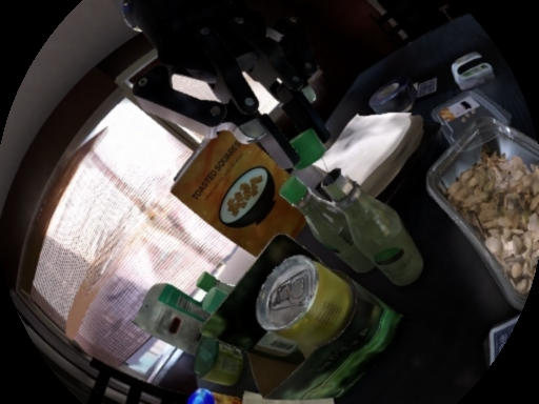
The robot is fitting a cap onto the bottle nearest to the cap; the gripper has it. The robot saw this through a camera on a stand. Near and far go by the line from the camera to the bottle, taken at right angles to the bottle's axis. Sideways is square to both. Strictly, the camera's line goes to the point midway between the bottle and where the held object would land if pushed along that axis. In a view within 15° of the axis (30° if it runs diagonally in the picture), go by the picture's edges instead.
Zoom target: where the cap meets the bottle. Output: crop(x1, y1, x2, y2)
crop(270, 110, 380, 220)
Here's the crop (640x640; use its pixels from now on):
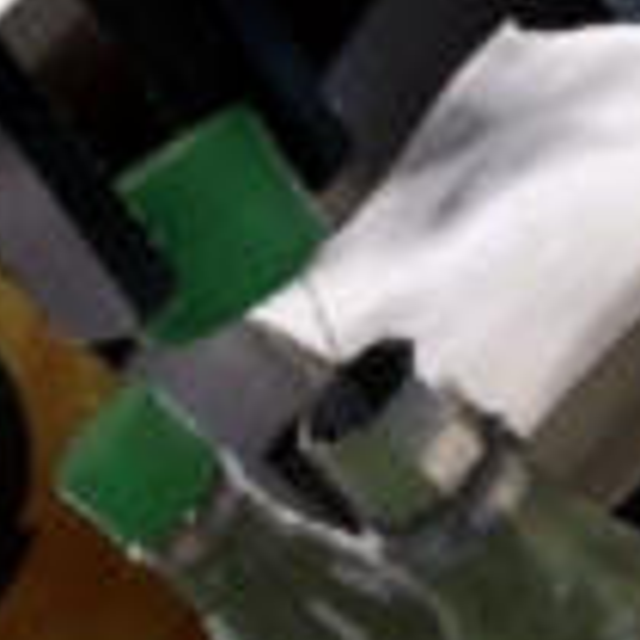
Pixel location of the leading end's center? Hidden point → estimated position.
[241, 291]
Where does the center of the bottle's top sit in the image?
[356, 392]
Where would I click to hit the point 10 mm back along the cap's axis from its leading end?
[193, 220]
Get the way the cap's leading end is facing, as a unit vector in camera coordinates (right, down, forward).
[0.59, 0.76, 0.27]
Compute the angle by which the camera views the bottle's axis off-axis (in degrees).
65
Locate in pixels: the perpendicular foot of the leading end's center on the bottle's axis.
[243, 275]
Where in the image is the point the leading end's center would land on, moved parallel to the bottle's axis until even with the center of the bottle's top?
[357, 411]
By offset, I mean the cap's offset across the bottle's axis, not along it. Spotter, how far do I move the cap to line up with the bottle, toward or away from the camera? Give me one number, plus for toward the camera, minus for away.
-4.0 mm
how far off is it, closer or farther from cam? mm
closer, 4.0 mm
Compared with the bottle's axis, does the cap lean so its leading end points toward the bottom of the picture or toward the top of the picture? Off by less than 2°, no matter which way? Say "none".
down
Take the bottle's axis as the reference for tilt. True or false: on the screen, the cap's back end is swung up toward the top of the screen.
True
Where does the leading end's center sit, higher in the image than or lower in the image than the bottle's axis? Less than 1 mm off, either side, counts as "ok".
lower
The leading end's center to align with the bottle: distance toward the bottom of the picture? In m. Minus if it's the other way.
-0.0015
